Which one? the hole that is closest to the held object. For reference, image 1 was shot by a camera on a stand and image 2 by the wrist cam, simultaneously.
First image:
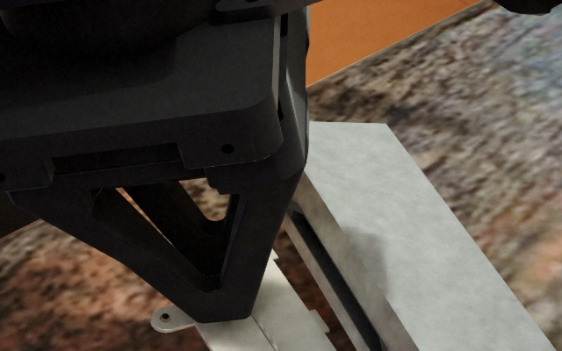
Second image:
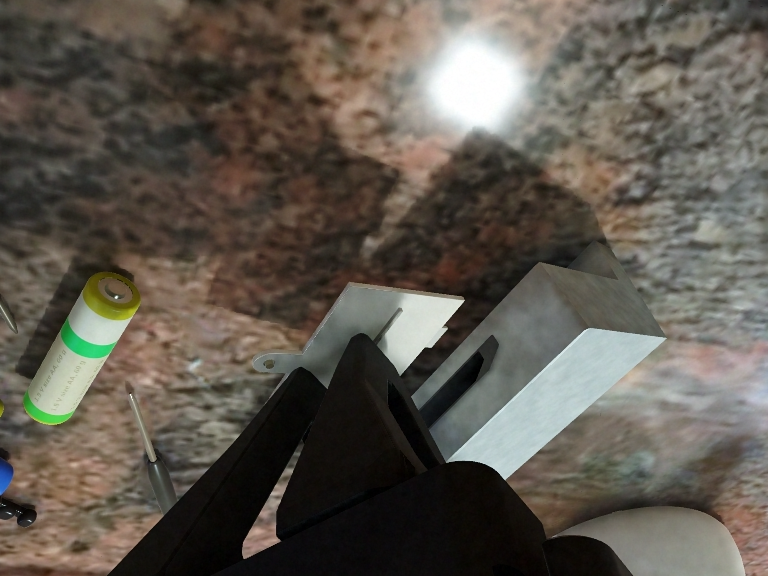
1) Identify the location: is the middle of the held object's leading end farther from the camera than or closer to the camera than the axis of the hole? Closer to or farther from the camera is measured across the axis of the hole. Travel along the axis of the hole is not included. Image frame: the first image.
Farther
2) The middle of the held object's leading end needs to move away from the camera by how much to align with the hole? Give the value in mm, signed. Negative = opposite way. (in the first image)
-16.1
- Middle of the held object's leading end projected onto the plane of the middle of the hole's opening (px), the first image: [307, 283]
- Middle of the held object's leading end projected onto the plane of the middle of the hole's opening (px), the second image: [419, 370]
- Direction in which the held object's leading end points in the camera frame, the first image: [0.86, -0.20, 0.48]
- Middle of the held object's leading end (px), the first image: [296, 283]
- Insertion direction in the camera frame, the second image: [0.71, 0.11, 0.70]
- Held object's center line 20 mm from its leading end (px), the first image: [232, 301]
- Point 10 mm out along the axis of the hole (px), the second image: [385, 432]
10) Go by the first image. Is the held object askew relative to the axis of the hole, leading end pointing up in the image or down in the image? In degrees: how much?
12° up
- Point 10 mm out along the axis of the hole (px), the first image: [302, 281]
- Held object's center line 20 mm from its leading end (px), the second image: [344, 365]
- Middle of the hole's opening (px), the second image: [412, 431]
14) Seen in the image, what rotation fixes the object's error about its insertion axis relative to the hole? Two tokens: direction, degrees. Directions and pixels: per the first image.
anticlockwise 4
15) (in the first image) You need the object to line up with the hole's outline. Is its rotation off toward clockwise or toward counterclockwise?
It's off toward clockwise.
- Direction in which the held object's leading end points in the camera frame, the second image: [0.84, 0.11, 0.54]
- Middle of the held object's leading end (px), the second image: [410, 370]
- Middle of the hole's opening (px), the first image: [336, 280]
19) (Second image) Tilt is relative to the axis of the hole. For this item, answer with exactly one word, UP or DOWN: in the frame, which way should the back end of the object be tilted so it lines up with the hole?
DOWN
